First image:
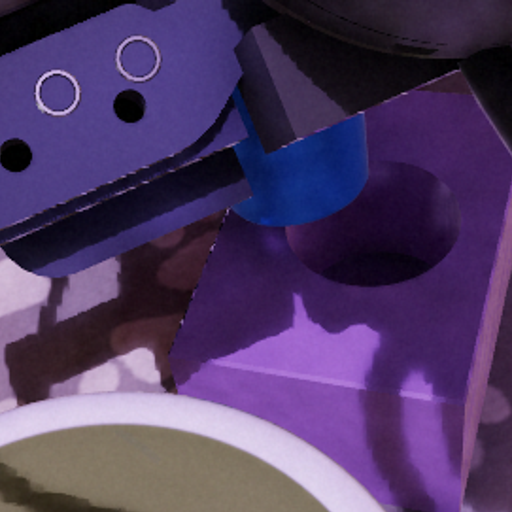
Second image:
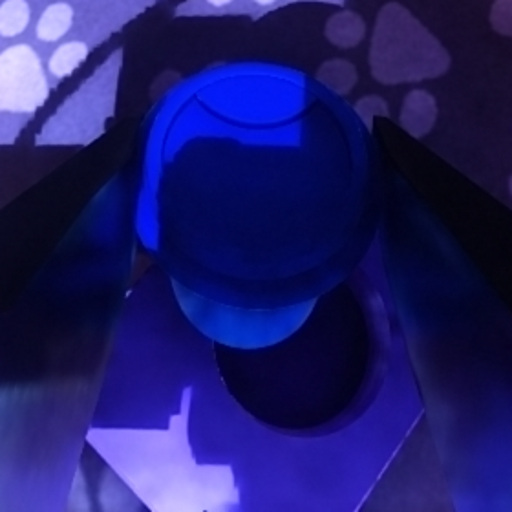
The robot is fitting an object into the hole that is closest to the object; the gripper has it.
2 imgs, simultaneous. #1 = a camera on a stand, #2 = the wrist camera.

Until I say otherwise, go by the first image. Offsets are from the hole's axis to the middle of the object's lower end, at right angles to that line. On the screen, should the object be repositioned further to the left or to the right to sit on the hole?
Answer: It should be repositioned further to the right.
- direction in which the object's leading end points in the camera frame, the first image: [0.25, 0.76, 0.60]
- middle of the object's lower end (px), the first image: x=298, y=190
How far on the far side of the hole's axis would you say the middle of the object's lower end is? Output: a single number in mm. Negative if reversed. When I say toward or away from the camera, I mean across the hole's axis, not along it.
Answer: 5.0
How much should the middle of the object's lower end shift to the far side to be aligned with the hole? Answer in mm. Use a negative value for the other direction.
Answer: -5.0
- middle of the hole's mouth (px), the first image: x=372, y=220
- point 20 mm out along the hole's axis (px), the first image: x=368, y=141
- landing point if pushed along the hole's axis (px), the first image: x=301, y=209
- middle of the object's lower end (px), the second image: x=245, y=272
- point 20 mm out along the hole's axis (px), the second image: x=310, y=328
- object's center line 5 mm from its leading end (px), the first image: x=294, y=167
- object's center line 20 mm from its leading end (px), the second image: x=249, y=226
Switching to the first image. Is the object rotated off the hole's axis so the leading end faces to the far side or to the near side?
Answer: near side
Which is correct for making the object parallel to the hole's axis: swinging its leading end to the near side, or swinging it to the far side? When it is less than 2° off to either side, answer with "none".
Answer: far side
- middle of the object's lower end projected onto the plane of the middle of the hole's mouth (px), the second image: x=244, y=275
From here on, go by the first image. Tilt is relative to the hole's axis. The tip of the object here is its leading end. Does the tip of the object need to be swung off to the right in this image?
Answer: No.
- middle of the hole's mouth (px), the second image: x=300, y=333
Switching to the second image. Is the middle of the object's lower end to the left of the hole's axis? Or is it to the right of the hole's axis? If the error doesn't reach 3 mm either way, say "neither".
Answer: left
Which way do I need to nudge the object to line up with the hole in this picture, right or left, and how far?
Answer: Right, 10.1 mm
